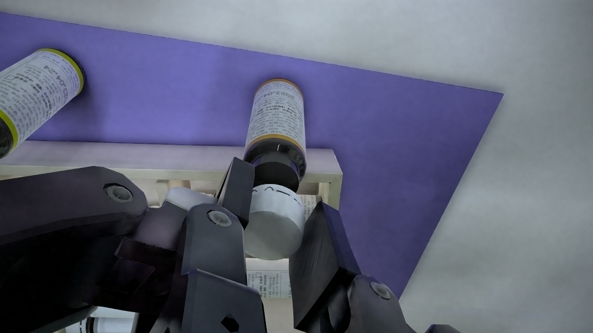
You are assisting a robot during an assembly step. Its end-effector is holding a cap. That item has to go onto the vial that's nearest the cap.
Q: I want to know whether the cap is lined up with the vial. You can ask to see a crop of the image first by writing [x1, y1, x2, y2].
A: [200, 150, 330, 280]
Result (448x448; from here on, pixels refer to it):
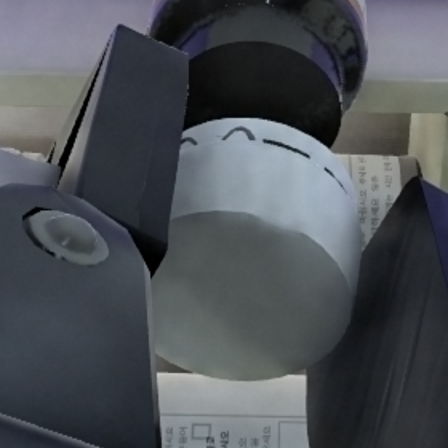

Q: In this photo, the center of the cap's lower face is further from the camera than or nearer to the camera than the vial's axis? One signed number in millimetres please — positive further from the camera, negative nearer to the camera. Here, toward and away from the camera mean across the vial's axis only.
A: +2.3

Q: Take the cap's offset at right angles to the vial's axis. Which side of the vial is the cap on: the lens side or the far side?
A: the far side

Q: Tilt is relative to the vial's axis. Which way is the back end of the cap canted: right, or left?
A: It's canted left.

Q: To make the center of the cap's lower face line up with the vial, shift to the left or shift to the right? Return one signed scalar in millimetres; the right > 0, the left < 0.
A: -0.4

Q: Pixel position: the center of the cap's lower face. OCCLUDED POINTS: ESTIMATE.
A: (250, 201)

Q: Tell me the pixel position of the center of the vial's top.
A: (252, 115)

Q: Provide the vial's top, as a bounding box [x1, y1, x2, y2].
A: [163, 40, 341, 184]

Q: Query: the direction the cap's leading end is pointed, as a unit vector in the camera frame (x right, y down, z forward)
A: [0.06, -0.57, 0.82]

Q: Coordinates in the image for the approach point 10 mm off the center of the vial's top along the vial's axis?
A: (248, 177)

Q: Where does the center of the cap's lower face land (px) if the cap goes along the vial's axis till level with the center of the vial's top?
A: (254, 133)

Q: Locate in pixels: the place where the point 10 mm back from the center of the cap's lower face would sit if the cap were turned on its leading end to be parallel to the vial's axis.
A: (246, 273)
